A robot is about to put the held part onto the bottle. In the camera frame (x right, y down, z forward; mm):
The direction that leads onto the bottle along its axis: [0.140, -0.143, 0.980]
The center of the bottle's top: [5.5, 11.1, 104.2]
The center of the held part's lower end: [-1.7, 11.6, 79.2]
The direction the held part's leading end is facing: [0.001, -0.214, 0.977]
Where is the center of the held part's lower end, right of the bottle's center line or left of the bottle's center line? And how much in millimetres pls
left, 3.6 mm

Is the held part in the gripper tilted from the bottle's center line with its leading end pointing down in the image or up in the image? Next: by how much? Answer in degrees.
up, 4°

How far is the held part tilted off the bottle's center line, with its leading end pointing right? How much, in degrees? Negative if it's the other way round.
-8

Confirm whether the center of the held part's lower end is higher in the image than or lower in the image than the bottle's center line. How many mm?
higher, 3.1 mm
